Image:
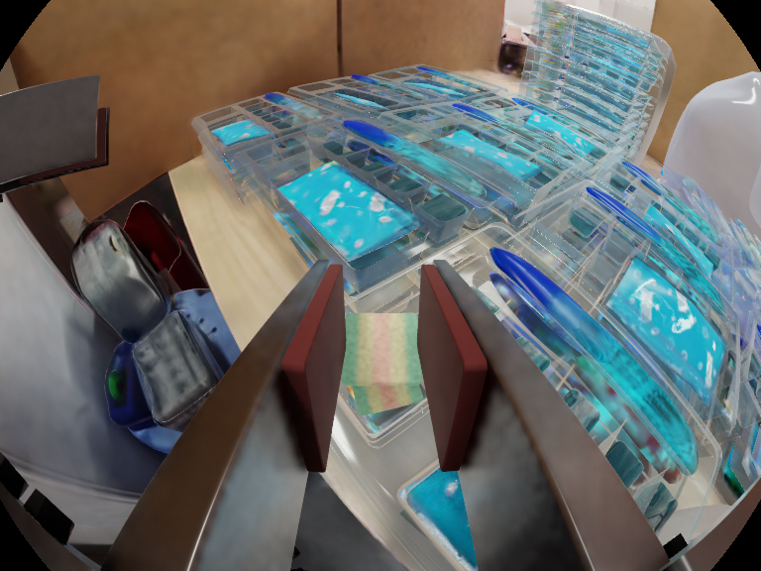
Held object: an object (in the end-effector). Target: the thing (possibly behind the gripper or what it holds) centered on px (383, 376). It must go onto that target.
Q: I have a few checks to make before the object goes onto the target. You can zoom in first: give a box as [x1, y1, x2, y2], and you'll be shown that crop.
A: [320, 290, 500, 470]
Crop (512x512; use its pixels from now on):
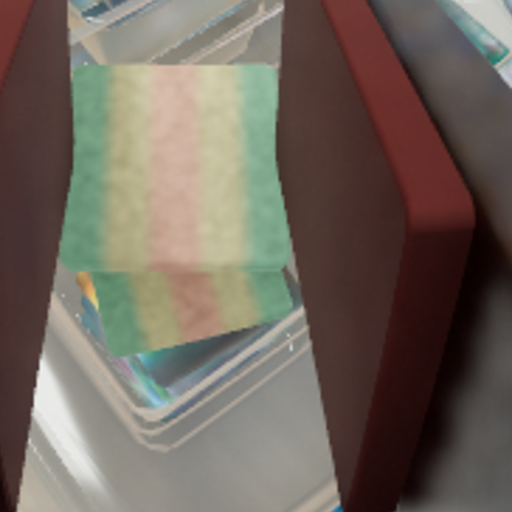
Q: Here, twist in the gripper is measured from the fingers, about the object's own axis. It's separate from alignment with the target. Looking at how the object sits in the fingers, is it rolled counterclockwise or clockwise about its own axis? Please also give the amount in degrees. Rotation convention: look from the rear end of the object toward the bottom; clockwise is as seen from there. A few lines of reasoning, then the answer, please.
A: Across its bottom, its midline runs from (68, 169) to (280, 169)
Square in the fingers, that would run from (68, 169) to (280, 169)
So it's rolled about 0°
Answer: 0°
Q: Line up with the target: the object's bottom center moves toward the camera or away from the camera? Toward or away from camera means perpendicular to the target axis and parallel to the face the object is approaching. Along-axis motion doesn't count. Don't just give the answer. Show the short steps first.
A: Bottom at (174, 170), target at (179, 244)
Gap along the axis ≈ 16.0 mm
Pushed straight on, it lands at (173, 233)
Its miss has a component of 11.0 px away from the camera
Scale that way ≈ 8.15 px/mm
Offset = 11.0 / 8.15 = 1.3 mm
Answer: toward
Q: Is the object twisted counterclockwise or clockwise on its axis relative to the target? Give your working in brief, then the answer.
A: Across its bottom, its midline runs from (68, 169) to (280, 169)
Matched to the target, that would run from (69, 192) to (275, 147)
So it's rolled about 14° clockwise
Answer: clockwise
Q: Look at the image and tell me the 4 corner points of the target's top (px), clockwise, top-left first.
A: (69, 180), (240, 142), (297, 309), (109, 356)
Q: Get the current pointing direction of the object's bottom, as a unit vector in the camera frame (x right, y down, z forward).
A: [-0.01, 0.63, 0.77]
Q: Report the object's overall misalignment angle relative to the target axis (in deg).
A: 0°
